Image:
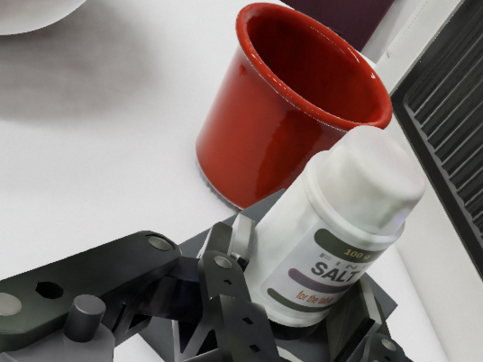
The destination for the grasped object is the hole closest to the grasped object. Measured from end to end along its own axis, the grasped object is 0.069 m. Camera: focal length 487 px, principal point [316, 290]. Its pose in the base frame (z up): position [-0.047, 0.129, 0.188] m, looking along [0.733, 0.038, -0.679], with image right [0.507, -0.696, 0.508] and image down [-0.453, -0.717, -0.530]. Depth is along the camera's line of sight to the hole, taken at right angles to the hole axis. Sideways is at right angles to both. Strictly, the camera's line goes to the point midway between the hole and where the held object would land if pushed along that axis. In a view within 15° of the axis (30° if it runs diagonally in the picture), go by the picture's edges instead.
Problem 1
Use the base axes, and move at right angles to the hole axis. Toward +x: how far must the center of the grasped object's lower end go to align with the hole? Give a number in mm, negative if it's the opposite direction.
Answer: 0
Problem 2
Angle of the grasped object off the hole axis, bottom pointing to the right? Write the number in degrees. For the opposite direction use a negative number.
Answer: -0.5
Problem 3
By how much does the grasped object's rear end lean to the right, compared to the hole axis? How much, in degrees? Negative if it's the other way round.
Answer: 0.5
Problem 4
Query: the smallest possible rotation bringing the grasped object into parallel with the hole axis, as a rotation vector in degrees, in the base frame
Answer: [-1, 0, 0]
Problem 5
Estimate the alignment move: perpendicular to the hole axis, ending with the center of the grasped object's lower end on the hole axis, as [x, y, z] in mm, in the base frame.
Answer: [0.0, -0.6, 0.0]
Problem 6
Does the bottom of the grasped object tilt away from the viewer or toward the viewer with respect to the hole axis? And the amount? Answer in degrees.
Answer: Away, 0.5°
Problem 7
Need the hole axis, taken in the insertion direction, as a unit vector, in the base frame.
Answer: [0.00, 0.00, -1.00]
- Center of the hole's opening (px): [275, 290]
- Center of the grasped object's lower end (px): [283, 278]
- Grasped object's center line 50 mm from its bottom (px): [355, 194]
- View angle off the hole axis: 44.1°
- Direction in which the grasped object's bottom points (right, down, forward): [-0.51, 0.52, 0.68]
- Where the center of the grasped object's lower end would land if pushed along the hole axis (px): [274, 289]
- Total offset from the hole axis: 1 mm
